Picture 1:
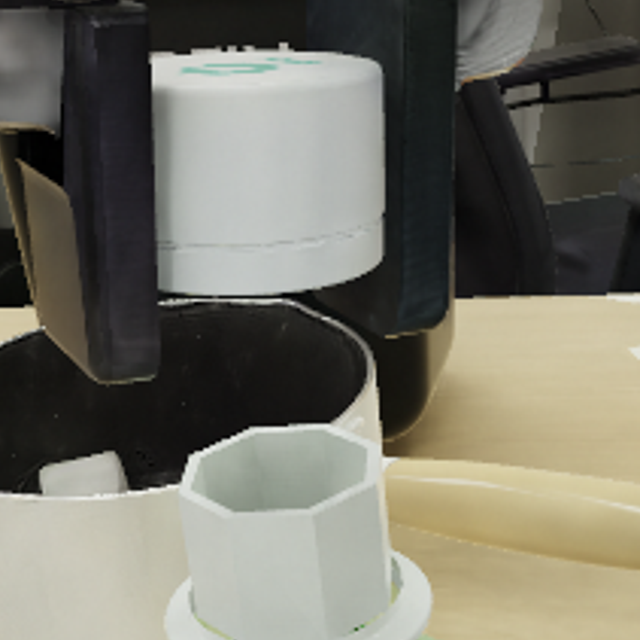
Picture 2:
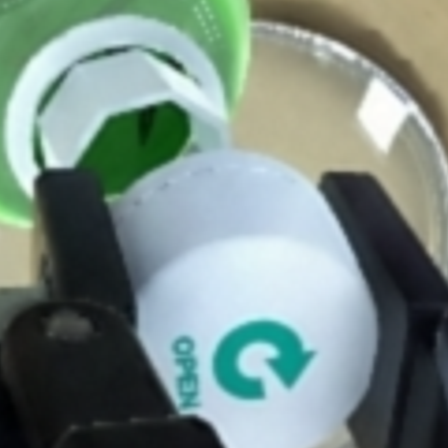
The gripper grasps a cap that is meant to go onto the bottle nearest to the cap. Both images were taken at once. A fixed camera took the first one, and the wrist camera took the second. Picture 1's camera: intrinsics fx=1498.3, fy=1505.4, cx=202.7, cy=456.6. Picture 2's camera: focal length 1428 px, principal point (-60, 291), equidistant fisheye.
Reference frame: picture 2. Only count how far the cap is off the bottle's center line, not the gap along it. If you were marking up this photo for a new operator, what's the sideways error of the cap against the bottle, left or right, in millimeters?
Right, 1 mm
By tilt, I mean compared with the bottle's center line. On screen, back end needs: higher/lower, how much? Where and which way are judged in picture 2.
Higher, 3°
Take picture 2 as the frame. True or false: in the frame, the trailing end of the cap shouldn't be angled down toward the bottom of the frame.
True
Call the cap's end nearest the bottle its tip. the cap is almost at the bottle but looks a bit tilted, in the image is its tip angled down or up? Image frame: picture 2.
its tip is angled up.
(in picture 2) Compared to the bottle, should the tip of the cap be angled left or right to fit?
Left.
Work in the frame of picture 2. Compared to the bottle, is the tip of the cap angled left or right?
Right.
